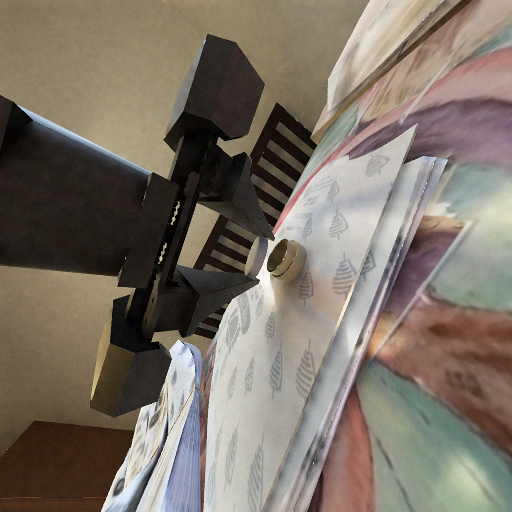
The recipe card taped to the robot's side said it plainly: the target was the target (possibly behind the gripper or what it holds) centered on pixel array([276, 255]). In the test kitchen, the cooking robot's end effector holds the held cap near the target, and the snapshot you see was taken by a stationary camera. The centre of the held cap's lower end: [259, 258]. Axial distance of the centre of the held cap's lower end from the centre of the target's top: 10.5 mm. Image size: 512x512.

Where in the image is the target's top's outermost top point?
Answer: [285, 238]

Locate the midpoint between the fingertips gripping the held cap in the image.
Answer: [264, 261]

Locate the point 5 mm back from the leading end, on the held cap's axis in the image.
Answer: [254, 256]

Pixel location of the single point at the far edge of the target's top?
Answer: [270, 252]

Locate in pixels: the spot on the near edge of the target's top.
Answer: [284, 258]

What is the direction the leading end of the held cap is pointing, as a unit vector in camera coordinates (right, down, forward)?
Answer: [0.93, 0.32, 0.18]

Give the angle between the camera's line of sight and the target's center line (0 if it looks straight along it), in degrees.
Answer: 67

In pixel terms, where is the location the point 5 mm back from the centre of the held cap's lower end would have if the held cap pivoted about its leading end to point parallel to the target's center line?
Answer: [255, 256]

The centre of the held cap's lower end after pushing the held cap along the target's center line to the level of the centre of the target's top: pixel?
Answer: [269, 263]

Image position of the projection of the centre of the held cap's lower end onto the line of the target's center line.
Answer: [267, 250]

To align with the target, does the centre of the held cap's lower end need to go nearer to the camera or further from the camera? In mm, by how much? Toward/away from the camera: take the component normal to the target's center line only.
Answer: Unclear from this view: probably between 13 mm nearer and 3 mm nearer. A closer look or another angle would help.

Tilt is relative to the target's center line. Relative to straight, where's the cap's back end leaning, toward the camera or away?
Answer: It's leaning away from the camera.

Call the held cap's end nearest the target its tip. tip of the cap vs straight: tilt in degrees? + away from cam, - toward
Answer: -6°

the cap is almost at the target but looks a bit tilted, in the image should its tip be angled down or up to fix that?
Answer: its tip should be angled down.
